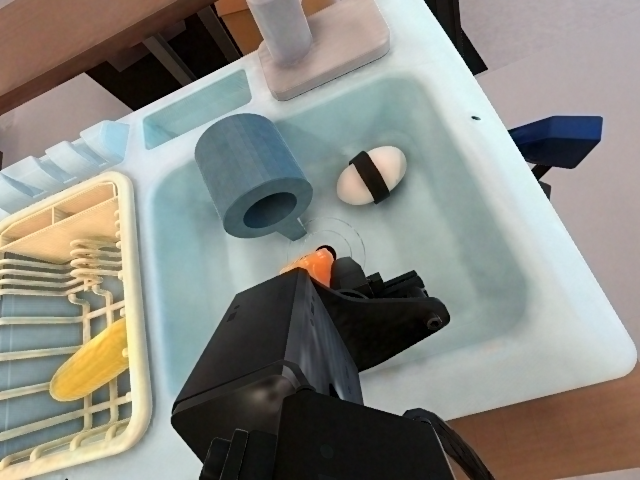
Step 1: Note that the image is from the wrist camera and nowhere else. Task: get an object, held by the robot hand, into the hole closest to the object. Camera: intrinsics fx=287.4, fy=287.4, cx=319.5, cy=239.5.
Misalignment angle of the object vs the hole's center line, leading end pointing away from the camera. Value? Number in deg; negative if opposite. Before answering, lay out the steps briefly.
If it were straight, the object would be seen about 71° from end-on
It's seen about 87° from end-on
Its rear end leans 87 - 71 = 16° away from the camera, so its leading end points towards the camera
So: -16
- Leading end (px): (301, 258)
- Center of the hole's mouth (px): (270, 211)
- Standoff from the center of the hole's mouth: 35.4 mm
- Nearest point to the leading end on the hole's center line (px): (296, 260)
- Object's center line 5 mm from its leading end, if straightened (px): (305, 265)
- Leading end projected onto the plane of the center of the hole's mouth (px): (276, 210)
